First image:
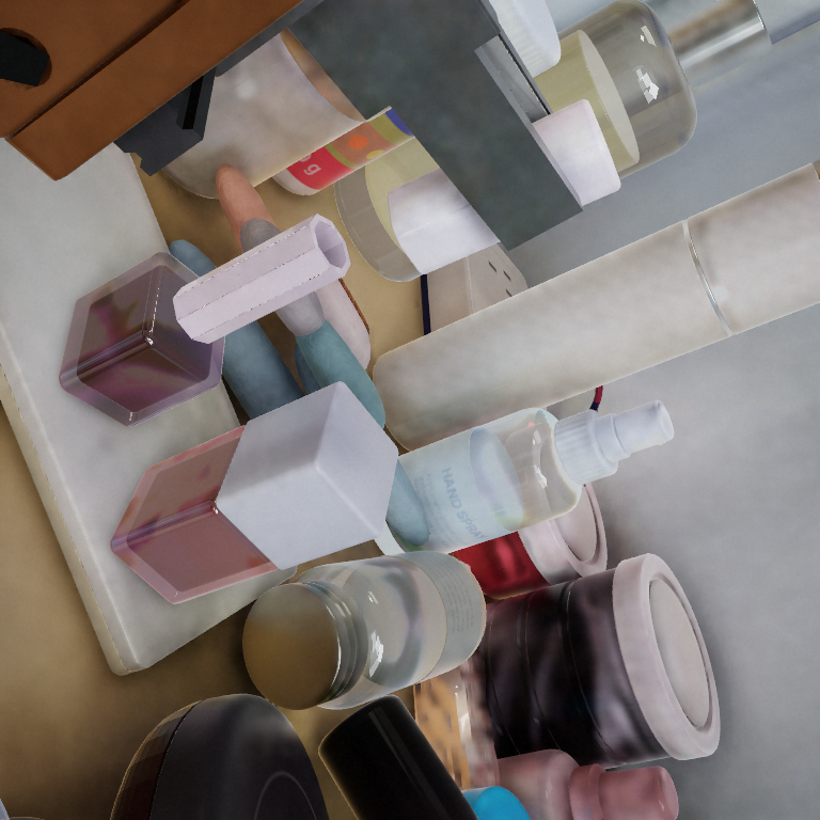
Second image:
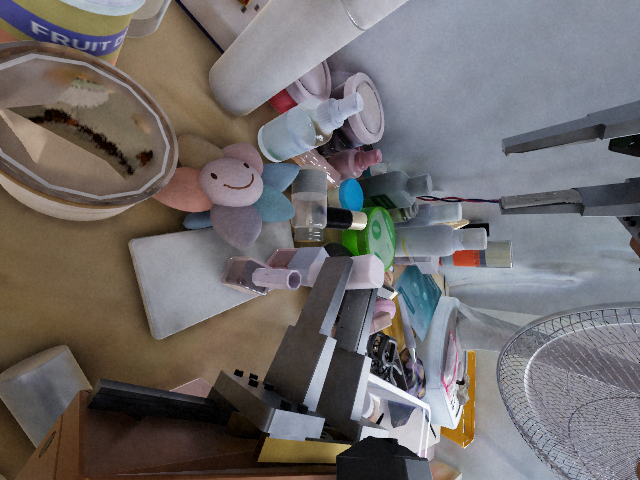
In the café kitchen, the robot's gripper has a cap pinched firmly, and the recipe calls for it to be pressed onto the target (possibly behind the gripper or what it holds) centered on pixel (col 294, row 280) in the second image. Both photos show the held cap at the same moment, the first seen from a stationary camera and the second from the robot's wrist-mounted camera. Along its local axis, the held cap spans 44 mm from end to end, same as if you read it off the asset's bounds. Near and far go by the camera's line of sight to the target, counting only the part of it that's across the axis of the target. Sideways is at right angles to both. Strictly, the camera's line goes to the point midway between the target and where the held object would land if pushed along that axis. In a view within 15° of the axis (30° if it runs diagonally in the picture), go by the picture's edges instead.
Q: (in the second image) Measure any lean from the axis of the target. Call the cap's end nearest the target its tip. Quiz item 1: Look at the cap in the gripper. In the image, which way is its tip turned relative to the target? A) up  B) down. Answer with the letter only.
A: B

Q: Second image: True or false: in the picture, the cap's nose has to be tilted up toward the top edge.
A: True

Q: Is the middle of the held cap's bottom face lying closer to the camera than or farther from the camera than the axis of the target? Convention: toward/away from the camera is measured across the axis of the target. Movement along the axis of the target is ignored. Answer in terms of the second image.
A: farther

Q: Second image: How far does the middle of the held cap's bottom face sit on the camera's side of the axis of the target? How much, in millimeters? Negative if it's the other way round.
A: -3.9
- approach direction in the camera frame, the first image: [-0.83, 0.34, 0.43]
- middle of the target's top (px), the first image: (330, 244)

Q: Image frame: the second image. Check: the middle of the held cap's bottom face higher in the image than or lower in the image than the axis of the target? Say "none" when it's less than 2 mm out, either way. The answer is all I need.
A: higher
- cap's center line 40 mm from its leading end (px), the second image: (371, 271)
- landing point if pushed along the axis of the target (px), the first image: (343, 265)
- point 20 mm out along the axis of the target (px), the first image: (408, 203)
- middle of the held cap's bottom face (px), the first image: (405, 233)

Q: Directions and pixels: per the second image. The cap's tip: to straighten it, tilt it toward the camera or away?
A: Toward, by 2°.

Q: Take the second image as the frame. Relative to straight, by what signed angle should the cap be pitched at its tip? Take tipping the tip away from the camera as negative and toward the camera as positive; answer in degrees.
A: +2°
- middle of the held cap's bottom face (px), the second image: (316, 276)
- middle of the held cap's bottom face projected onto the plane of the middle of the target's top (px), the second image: (299, 275)
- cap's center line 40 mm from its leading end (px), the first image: (587, 150)
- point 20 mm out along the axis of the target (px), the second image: (316, 282)
